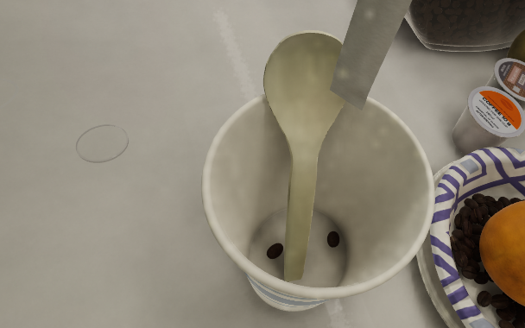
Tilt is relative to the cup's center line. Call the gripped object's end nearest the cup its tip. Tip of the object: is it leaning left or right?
Left.

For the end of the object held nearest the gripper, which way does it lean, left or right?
right

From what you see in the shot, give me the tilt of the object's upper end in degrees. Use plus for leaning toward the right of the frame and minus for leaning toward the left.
3°

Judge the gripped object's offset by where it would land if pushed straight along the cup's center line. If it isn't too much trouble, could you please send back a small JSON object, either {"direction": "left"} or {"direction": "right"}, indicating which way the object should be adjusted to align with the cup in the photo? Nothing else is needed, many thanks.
{"direction": "right"}

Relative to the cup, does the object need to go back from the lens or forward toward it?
Forward toward the lens, 8 mm.

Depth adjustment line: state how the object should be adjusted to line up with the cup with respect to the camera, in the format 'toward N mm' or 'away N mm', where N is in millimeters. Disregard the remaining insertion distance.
toward 8 mm
